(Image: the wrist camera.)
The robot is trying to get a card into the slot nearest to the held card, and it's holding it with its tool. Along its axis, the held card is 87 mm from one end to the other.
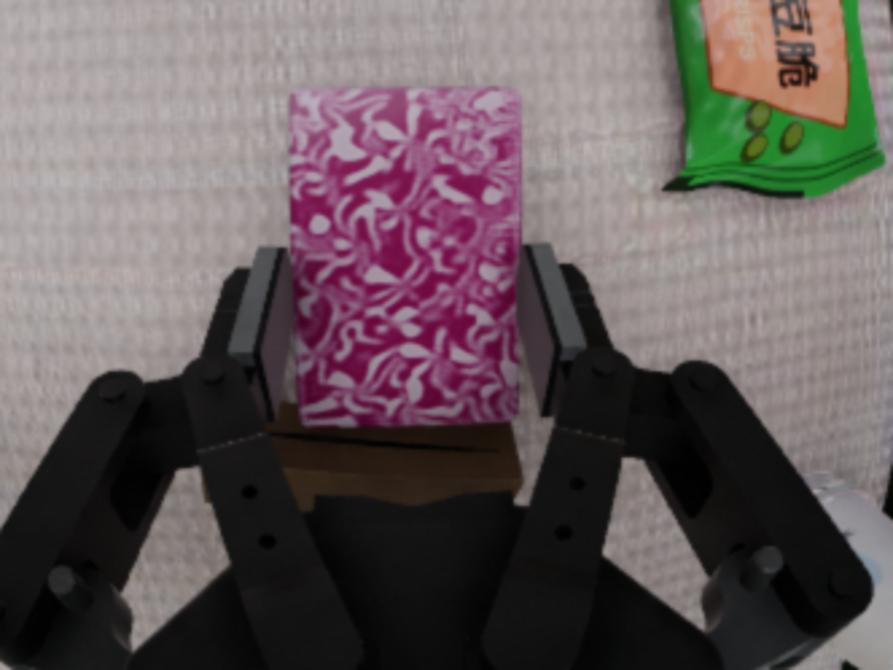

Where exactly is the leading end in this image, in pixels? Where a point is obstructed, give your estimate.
[409, 426]
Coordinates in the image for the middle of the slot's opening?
[371, 442]
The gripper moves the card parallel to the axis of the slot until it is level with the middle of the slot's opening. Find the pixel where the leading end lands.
[403, 447]
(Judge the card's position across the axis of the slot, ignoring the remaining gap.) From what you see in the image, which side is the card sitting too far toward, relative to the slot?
The right
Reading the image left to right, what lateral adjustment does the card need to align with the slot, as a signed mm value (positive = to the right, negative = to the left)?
-9 mm
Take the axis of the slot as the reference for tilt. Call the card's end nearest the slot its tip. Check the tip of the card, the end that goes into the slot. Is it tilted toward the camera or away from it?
Toward the camera
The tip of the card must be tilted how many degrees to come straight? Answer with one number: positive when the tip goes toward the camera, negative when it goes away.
-26°
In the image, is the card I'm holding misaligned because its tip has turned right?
Yes
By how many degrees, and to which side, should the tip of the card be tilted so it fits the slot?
14° to the left
